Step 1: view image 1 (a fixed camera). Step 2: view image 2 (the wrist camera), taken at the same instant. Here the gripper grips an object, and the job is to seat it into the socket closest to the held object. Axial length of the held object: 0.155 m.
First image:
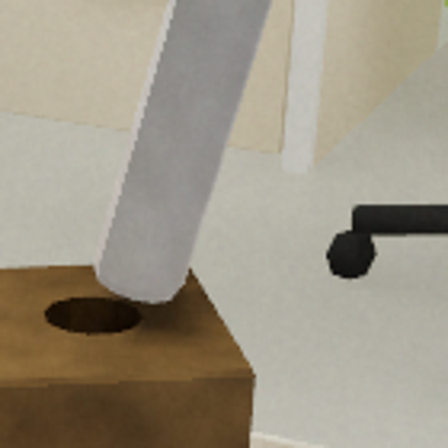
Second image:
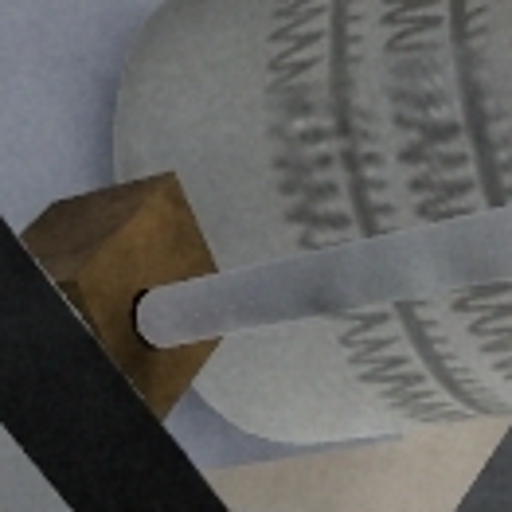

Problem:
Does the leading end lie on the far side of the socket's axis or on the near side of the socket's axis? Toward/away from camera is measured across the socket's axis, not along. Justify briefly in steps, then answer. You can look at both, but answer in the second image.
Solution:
The second image: leading end at (153, 319), socket at (148, 320)
The first image: leading end at (134, 287), socket at (92, 315)
Let g be the gap along the axis, d the offset away from the second image's camera, and s the offset downward in the second image
s ≈ 0.0 mm
In the second image it looks 0.6 mm out along the axis: 0.84 g + 0.55 d = 0.6
In the first image it looks 3.4 mm across the axis (right is positive): -0.98 d + 0.21 s = 3.4
Solving: g = 3.0 mm, d = -3.5 mm
Answer: near side
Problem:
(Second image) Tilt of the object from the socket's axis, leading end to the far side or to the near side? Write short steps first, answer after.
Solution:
If it were straight, the object would be seen about 57° from end-on
It's seen about 44° from end-on
Its rear end leans 57 - 44 = 13° to the near side, so its leading end points to the far side
Answer: far side
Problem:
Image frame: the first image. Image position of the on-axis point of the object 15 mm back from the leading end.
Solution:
(182, 126)
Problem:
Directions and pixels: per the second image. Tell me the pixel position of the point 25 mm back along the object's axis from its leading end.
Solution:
(290, 289)
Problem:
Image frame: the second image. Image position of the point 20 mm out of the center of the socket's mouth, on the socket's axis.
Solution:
(273, 293)
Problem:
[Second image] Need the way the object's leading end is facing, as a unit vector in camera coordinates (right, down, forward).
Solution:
[-0.72, 0.29, 0.63]
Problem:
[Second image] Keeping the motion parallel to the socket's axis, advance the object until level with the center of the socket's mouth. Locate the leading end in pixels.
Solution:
(134, 322)
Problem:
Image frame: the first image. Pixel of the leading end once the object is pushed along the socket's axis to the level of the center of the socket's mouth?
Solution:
(132, 320)
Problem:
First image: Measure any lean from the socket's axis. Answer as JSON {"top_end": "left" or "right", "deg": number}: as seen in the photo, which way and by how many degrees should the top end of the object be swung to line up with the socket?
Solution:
{"top_end": "left", "deg": 13}
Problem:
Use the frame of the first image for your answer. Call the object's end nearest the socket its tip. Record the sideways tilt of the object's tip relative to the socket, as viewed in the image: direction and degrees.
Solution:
Left, 13°
